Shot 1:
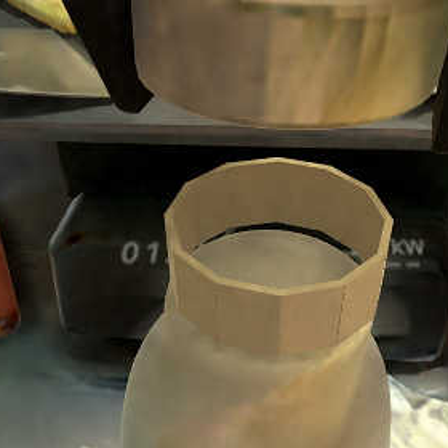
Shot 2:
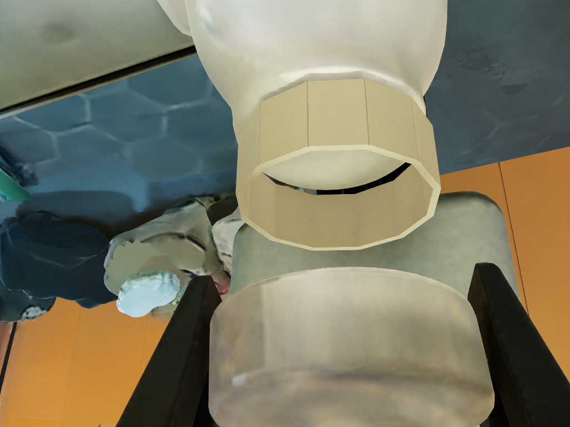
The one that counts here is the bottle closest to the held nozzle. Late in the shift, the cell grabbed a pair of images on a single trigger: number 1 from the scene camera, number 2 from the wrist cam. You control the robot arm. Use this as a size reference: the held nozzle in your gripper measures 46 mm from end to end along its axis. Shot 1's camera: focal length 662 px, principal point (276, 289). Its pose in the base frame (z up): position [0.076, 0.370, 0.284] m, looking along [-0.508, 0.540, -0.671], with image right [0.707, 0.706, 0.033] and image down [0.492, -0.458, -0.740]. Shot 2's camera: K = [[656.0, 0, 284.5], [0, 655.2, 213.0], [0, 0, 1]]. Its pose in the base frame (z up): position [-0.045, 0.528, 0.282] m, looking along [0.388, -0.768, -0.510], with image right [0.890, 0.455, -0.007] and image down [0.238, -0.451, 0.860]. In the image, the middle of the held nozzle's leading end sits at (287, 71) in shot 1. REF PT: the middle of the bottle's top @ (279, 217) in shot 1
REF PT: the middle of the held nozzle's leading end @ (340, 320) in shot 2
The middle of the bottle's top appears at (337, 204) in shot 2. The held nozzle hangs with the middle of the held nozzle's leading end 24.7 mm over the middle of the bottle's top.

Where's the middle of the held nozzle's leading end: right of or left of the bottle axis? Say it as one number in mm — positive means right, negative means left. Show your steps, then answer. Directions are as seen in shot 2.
Leading end at (340, 320), bottle at (337, 204)
Gap along the axis ≈ 24.7 mm
Pushed straight on, it lands at (335, 197)
Its miss has a component of 1.2 px left
Scale that way ≈ 5.27 px/mm
Offset = 1.2 / 5.27 = 0.2 mm
So: -0.2

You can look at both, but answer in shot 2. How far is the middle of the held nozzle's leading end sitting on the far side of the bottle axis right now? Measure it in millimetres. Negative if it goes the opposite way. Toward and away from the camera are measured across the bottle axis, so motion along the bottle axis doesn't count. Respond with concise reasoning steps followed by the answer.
Shot 2: leading end at (340, 320), bottle at (337, 204)
Shot 1: leading end at (287, 71), bottle at (279, 217)
Let g be the gap along the axis, d the offset away from shot 2's camera, and s the offset to the right in shot 2
s ≈ -0.2 mm
In shot 2 it looks 19.7 mm out along the axis: 0.85 g + 0.52 d = 19.7
In shot 1 it looks 21.6 mm out along the axis: 0.81 g - 0.58 d - 0.11 s = 21.6
Solving: g = 24.8 mm, d = -2.6 mm
So: -2.6

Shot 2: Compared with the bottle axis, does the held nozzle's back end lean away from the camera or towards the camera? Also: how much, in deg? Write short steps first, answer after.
If it were straight, the held nozzle would be seen about 69° from end-on
It's seen about 68° from end-on
Its back end leans 69 - 68 = 1° towards the camera, so its leading end points away from the camera
So: 1 degree towards

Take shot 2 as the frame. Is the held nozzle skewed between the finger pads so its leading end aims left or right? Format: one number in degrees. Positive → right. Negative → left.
1

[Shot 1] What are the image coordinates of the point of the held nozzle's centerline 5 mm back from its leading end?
(289, 38)

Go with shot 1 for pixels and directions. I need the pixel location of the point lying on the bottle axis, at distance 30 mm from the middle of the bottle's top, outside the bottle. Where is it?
(287, 44)

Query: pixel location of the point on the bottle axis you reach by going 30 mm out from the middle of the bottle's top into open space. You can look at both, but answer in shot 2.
(343, 356)

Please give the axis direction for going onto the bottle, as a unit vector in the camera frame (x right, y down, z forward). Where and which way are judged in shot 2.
[0.01, -0.86, 0.51]

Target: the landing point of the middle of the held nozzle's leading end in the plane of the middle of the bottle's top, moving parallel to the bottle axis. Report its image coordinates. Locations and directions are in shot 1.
(281, 208)

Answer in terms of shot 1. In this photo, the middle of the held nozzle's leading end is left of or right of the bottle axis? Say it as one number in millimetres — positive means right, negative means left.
0.3
